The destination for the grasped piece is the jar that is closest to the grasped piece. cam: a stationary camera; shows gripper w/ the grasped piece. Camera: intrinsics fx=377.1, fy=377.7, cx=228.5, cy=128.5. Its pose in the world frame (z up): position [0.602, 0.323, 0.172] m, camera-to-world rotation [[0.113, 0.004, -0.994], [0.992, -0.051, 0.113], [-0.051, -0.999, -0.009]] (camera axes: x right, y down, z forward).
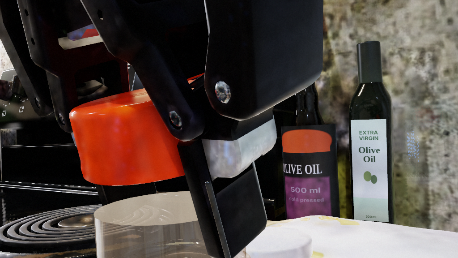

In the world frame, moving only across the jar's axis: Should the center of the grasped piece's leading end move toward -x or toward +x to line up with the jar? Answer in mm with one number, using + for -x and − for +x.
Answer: 0.5
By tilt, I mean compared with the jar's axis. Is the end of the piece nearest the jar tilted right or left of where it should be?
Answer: right
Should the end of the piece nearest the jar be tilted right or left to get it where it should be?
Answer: left
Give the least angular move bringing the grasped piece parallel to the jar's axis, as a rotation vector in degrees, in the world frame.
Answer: [-9, -11, 0]
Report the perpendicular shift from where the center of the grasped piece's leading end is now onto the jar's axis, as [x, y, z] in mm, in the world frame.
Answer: [-0.5, -0.4, 0.0]
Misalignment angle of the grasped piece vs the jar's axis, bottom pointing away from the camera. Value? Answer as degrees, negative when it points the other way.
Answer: 10.8
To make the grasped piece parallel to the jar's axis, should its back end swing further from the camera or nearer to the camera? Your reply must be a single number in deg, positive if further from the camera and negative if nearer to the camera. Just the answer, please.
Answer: 10.8
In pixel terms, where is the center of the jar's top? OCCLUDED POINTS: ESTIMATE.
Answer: (170, 204)
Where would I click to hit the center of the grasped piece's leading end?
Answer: (168, 154)
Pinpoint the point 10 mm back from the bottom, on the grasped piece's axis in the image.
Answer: (162, 126)
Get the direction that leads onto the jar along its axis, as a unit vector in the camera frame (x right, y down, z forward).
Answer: [0.05, 1.00, 0.01]
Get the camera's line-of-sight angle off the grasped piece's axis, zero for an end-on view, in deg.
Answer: 75.6
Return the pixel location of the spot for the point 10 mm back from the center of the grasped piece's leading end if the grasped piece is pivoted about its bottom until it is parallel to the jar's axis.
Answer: (167, 125)
